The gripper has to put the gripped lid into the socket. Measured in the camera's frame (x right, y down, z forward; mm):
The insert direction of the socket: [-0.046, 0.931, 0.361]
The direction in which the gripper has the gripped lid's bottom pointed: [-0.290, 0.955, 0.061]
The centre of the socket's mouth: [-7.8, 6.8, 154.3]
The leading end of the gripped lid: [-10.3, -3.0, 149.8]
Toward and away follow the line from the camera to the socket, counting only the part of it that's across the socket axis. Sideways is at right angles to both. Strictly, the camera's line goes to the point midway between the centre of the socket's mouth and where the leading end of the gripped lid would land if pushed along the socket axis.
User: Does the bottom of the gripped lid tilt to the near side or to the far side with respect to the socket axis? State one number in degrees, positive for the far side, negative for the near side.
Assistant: -17
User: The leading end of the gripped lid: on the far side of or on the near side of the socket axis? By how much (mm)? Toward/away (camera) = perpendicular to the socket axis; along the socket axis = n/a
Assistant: Near side, 0.5 mm
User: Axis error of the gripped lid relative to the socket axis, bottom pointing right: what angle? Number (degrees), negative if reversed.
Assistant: -15
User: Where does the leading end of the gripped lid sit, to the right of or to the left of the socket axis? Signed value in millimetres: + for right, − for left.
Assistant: -3.0
